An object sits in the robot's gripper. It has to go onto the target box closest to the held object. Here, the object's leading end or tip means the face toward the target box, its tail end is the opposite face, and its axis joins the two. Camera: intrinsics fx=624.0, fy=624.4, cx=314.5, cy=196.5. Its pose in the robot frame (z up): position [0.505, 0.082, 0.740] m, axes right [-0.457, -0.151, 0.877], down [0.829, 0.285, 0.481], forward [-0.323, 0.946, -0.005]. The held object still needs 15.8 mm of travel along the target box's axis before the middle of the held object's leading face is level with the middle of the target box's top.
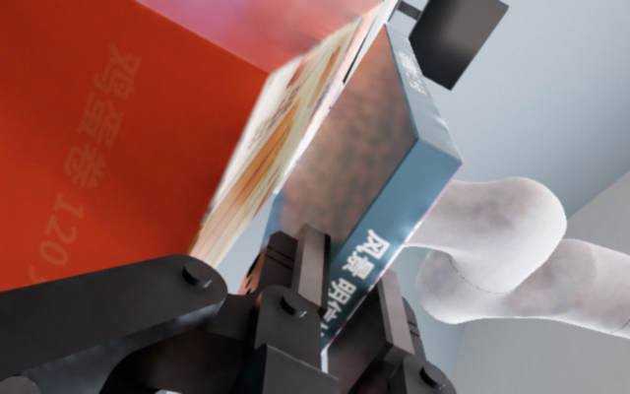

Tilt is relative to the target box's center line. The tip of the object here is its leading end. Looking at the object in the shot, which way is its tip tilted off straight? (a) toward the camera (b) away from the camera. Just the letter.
a

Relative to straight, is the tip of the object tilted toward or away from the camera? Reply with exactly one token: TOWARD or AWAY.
TOWARD

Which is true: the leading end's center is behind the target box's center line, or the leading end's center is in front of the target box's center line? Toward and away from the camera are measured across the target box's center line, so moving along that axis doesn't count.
In front

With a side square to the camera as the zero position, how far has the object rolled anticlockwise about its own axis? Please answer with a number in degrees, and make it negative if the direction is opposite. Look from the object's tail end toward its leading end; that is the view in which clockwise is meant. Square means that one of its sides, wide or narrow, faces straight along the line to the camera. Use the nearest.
21

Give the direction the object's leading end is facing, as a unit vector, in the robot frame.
[0.05, -0.16, -0.99]

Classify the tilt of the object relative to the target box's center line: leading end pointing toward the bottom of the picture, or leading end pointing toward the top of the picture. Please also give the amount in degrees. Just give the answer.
Up, 1°

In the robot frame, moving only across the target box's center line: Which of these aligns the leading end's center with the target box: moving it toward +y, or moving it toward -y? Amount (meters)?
+y, 0.021 m

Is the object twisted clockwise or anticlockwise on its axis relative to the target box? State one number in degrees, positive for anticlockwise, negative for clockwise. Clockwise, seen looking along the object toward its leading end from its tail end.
-1

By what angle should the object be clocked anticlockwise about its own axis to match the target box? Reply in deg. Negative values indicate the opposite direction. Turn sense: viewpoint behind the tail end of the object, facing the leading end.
1

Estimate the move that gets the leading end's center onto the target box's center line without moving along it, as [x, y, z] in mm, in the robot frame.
[-25.2, 21.4, 0.0]
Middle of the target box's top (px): (301, 126)
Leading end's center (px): (315, 182)
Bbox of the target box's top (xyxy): [125, 0, 384, 389]
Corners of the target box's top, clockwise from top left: (272, 75), (384, 0), (311, 142), (125, 389)
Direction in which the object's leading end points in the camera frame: [-0.86, -0.48, -0.17]
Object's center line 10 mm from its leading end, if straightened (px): (341, 196)
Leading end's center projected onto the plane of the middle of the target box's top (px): (275, 160)
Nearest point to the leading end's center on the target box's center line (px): (337, 145)
